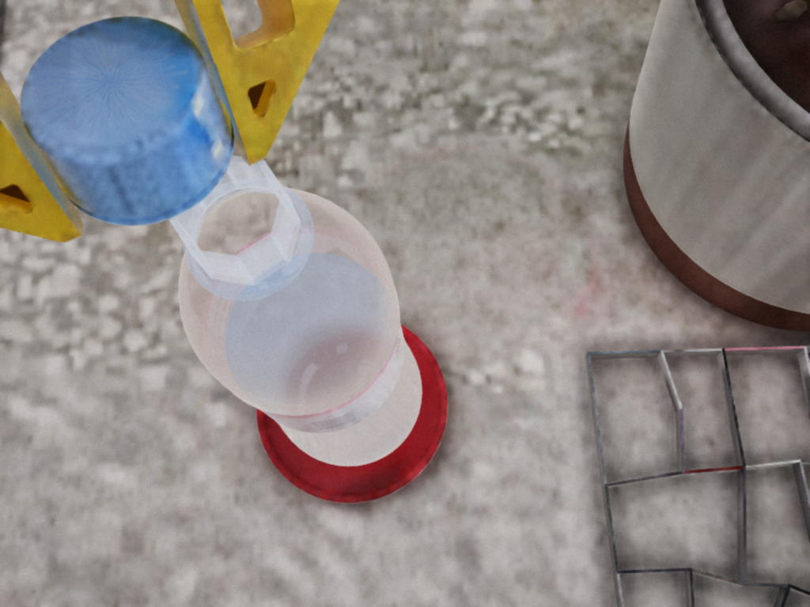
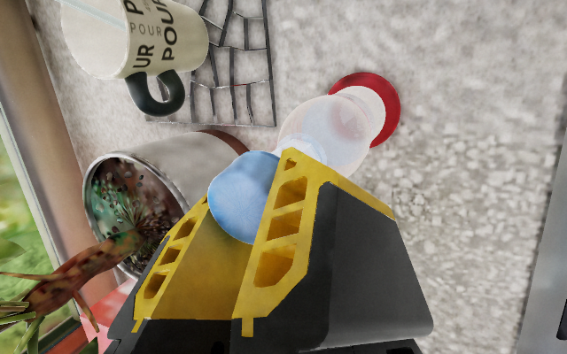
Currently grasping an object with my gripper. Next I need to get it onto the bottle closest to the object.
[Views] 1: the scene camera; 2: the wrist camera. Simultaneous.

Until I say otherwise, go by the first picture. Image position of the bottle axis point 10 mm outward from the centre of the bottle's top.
(215,186)
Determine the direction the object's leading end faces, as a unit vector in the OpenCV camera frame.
[0.06, 0.46, 0.89]
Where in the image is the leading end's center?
(147,152)
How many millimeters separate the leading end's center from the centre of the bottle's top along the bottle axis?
35 mm
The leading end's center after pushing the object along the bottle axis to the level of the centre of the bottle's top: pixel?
(204,227)
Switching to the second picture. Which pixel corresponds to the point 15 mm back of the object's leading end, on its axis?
(247,206)
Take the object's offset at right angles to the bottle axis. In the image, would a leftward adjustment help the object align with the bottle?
Yes
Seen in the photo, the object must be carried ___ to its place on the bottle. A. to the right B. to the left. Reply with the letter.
B
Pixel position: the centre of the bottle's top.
(287,170)
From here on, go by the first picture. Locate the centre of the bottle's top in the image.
(227,205)
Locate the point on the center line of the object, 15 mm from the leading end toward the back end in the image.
(119,97)
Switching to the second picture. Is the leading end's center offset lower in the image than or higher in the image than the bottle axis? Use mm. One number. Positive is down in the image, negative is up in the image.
-5
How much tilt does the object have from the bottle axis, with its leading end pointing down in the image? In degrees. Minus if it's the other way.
-9
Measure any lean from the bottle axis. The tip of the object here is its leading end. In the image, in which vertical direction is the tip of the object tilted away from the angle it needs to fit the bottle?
Up
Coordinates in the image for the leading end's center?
(265,186)
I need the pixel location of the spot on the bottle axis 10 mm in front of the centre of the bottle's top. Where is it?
(280,176)
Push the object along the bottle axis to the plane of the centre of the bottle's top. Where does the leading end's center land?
(296,162)
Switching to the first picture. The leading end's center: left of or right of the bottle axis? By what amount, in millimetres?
left, 5 mm
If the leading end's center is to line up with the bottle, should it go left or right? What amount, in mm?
right, 5 mm
